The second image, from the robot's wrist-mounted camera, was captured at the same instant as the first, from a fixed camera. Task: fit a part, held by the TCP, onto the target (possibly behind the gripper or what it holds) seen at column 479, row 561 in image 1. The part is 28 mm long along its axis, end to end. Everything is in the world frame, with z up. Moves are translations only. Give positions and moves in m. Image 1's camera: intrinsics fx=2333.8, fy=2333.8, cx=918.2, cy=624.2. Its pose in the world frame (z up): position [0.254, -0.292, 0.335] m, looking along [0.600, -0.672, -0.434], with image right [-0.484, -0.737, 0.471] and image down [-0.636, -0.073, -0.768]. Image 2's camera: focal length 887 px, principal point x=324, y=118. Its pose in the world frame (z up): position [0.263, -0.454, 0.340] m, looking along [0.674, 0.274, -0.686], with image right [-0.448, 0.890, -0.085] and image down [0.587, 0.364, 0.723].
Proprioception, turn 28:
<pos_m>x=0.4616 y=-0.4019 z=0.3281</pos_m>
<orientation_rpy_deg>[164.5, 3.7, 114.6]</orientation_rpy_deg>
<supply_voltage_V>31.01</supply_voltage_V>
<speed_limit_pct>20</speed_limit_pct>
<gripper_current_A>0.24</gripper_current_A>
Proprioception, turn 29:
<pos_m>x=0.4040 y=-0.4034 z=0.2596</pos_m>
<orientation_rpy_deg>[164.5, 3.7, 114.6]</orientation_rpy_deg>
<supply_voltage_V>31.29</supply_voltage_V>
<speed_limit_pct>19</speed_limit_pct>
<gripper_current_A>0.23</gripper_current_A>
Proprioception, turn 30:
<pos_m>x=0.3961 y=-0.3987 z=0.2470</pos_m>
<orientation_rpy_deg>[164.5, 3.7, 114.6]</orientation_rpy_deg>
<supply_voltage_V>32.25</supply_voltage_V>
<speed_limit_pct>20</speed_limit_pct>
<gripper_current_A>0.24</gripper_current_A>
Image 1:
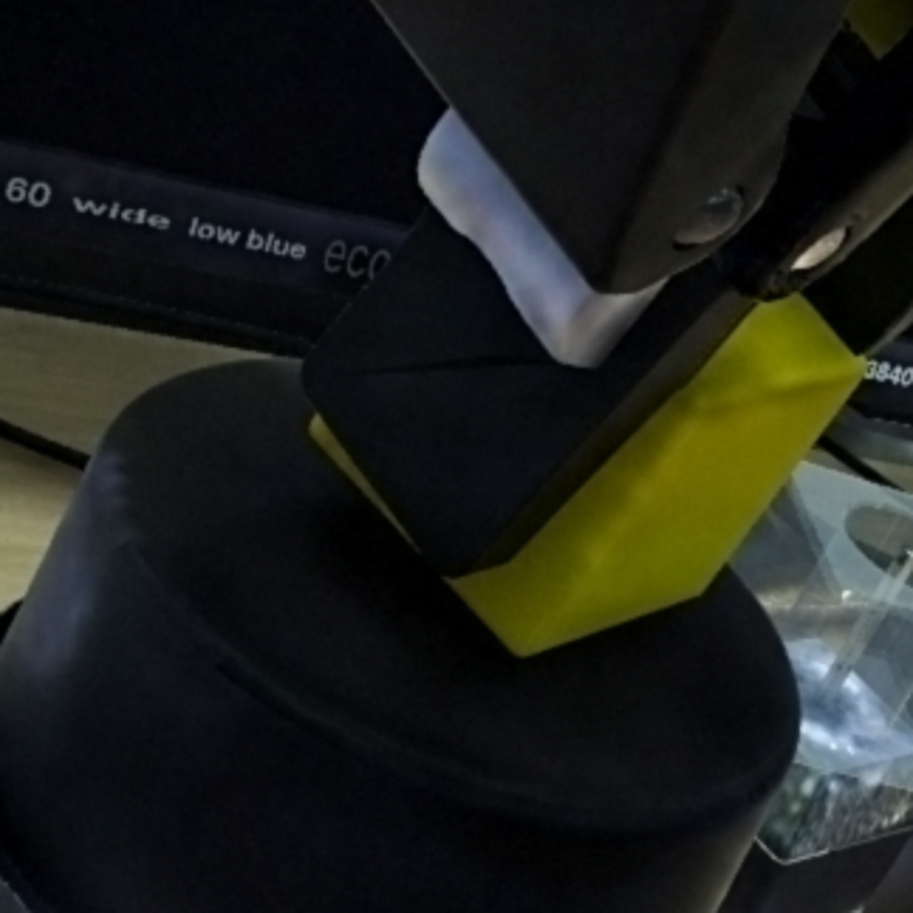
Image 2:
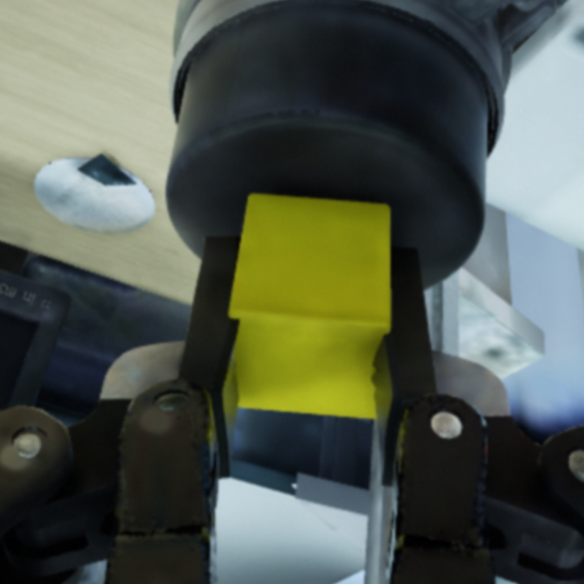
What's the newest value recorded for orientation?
[164.5, 3.7, 114.6]
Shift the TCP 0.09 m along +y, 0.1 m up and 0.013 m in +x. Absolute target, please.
x=0.4091 y=-0.3087 z=0.3470
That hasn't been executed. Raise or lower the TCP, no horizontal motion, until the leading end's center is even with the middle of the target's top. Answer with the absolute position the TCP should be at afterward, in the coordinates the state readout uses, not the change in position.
x=0.3961 y=-0.3987 z=0.2421
